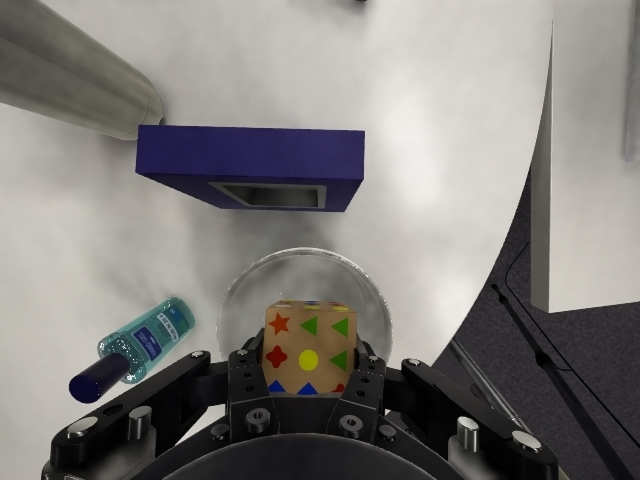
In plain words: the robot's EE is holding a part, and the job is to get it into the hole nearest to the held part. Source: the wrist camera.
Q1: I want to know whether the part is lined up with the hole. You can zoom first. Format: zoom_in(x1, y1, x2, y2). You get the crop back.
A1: zoom_in(230, 120, 520, 410)
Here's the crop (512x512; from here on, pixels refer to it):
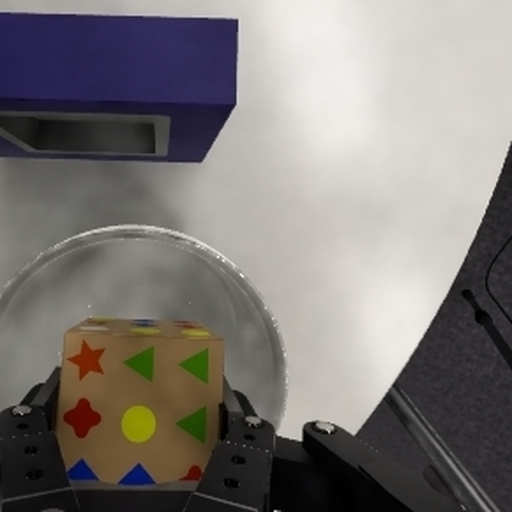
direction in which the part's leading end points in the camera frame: [0.03, -0.99, 0.17]
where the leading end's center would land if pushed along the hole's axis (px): [150, 140]
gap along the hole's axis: 74 mm
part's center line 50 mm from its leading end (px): [138, 460]
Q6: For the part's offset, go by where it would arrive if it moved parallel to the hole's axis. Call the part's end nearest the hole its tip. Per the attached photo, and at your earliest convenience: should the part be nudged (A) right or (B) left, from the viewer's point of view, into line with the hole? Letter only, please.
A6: B
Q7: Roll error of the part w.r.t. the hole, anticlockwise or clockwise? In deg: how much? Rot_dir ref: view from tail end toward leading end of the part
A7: clockwise, 2 degrees
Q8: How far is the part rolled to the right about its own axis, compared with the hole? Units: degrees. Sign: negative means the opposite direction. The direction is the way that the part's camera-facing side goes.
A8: 2
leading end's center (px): [144, 324]
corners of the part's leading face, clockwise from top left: [62, 330], [86, 315], [201, 319], [223, 335]
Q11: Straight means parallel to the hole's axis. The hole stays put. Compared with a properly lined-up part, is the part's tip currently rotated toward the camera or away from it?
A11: The tip is rotated 7° away from the camera.
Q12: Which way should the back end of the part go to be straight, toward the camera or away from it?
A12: Away from the camera, by 7°.
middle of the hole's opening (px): [84, 137]
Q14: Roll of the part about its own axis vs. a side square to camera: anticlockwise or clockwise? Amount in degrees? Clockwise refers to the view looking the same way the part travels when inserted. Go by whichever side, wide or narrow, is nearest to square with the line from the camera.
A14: 0 degrees
